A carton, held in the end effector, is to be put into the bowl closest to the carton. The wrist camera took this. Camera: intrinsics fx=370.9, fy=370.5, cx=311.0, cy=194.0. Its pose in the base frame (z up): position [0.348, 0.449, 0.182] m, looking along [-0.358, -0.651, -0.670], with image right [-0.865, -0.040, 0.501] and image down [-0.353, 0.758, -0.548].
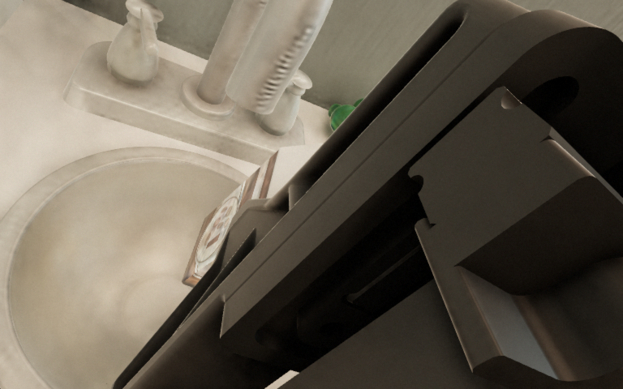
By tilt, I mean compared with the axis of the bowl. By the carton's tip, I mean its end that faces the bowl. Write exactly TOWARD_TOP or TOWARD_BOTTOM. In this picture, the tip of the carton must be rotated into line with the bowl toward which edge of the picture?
TOWARD_BOTTOM
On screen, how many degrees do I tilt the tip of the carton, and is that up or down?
6.3°, down
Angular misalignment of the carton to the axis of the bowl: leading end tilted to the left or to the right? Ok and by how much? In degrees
Left, 7.0°
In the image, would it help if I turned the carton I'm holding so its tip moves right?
Yes
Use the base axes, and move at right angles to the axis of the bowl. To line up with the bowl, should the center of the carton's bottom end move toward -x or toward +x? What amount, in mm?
+x, 18 mm
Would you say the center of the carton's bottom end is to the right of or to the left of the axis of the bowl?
Right
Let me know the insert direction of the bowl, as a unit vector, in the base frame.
[0.00, 0.00, -1.00]
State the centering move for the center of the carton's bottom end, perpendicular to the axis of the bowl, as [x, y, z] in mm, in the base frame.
[18.3, 3.5, 0.0]
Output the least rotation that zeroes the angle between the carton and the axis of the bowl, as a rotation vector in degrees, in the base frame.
[6, 7, 0]
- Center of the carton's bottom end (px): [227, 261]
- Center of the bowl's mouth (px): [184, 267]
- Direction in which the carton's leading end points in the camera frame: [-0.60, 0.42, 0.68]
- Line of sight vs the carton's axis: 30.8°
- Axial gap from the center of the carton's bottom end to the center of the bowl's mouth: 12 mm
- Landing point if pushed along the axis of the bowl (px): [220, 271]
